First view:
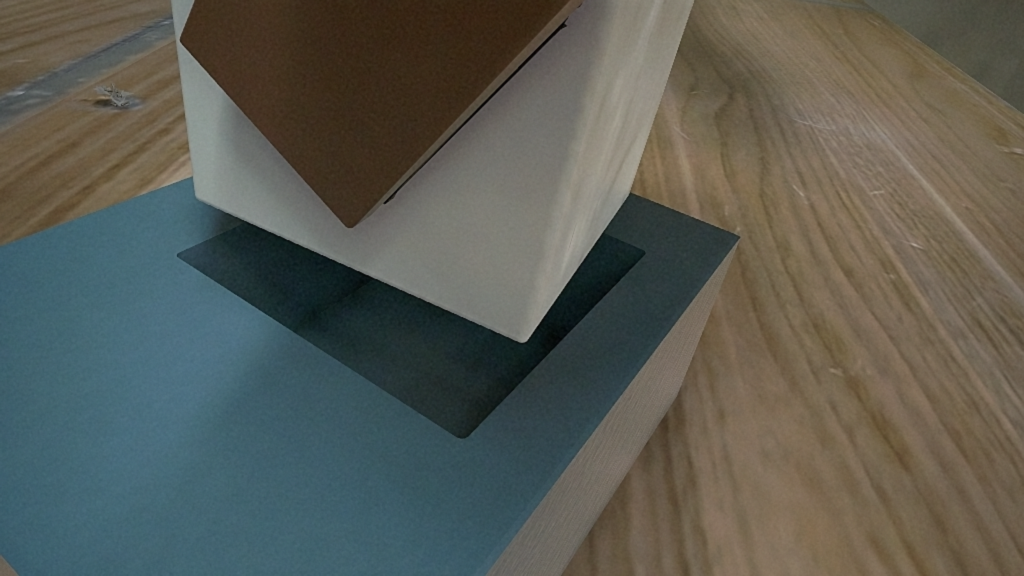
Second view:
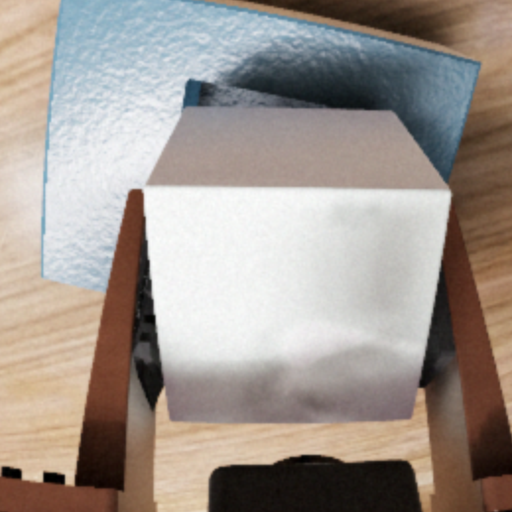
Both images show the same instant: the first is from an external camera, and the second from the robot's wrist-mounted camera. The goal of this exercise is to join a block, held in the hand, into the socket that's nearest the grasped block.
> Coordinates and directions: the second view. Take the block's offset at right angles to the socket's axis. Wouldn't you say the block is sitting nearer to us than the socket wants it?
Yes
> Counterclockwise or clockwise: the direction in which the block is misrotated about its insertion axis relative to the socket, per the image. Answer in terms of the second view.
counterclockwise
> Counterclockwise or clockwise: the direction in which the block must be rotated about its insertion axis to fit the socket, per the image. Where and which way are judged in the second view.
clockwise
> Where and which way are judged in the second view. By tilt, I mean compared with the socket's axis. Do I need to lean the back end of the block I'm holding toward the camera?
Yes.
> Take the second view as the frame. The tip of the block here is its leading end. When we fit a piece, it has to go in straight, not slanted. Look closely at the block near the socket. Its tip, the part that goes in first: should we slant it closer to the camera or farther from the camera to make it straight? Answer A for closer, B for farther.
B
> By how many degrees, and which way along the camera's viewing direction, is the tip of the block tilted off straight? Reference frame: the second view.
3° toward the camera
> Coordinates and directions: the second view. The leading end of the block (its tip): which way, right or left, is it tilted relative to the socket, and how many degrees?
Left, 3°
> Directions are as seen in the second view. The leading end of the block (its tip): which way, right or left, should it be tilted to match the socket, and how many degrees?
Right, 3°
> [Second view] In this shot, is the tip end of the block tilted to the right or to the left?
It's tilted to the left.
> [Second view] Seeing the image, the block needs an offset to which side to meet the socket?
The left
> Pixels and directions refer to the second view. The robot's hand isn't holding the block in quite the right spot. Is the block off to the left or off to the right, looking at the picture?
It's off to the right.
